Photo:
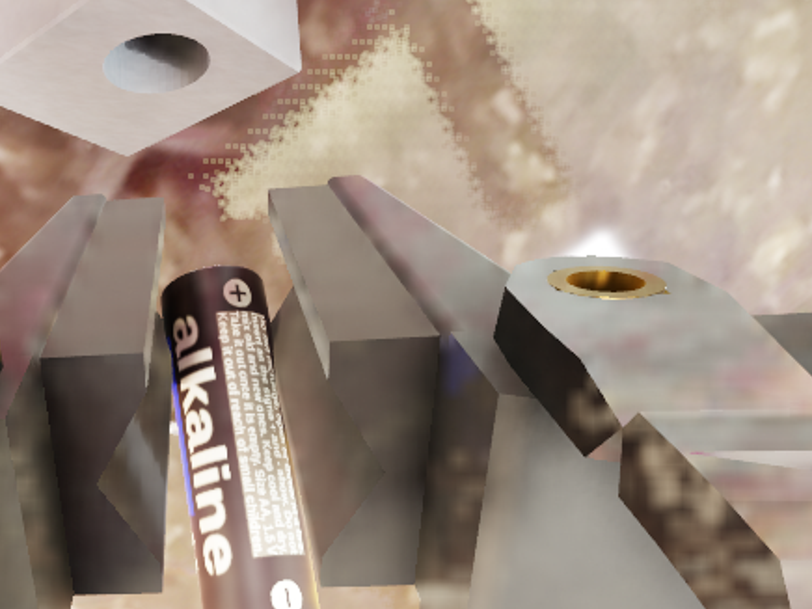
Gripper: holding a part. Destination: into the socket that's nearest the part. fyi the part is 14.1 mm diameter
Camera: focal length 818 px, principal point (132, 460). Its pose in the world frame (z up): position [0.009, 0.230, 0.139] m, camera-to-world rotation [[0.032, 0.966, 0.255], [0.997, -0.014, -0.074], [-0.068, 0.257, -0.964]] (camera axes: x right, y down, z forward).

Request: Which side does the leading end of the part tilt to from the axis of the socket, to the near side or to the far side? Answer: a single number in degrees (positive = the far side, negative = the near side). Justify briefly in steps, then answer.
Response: If it were straight, the part would be seen about 74° from end-on
It's seen about 64° from end-on
Its rear end leans 74 - 64 = 10° to the near side, so its leading end points to the far side
Answer: 10
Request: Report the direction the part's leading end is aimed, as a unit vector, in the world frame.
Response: [-0.87, -0.12, -0.49]
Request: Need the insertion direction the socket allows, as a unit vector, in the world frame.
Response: [-0.95, -0.05, -0.32]
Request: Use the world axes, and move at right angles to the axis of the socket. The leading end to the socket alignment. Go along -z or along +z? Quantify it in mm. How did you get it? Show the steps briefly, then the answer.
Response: Move right ≈ -5.5 mm, along [-0.05, 1.00, 0.00]
Move to the far side ≈ -0.7 mm, along [0.32, 0.01, -0.95]
z: -5.5 × 0.0 + -0.7 × -0.95 = 0.7 mm
Answer: +z, 0.7 mm
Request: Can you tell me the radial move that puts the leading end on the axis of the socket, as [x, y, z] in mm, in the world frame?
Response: [0.0, -5.5, 0.7]
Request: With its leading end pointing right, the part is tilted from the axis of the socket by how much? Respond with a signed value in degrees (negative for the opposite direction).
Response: -4
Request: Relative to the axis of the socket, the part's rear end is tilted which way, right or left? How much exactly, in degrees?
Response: Right, 4°
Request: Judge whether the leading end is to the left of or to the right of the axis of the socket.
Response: Right
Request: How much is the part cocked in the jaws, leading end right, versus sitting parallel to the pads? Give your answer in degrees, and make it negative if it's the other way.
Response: -6
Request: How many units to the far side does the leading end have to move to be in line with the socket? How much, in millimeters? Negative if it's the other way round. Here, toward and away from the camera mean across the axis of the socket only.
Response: -0.7
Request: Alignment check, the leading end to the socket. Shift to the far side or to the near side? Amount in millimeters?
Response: Near side, 0.7 mm
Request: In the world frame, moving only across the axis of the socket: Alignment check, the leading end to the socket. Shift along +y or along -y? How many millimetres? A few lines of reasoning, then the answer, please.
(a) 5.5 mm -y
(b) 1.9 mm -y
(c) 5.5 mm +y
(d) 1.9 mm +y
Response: Move right ≈ -5.5 mm, along [-0.05, 1.00, 0.00]
Move to the far side ≈ -0.7 mm, along [0.32, 0.01, -0.95]
y: -5.5 × 1.0 + -0.7 × 0.01 = -5.5 mm
Answer: a
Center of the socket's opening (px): (156, 65)
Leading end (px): (209, 280)
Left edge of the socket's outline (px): (103, 70)
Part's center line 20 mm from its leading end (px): (231, 419)
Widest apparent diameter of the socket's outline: 108 px
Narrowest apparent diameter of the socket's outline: 59 px
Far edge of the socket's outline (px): (159, 93)
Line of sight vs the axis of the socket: 60°
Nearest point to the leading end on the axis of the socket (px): (169, 282)
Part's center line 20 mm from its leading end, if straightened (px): (218, 426)
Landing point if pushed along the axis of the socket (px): (196, 64)
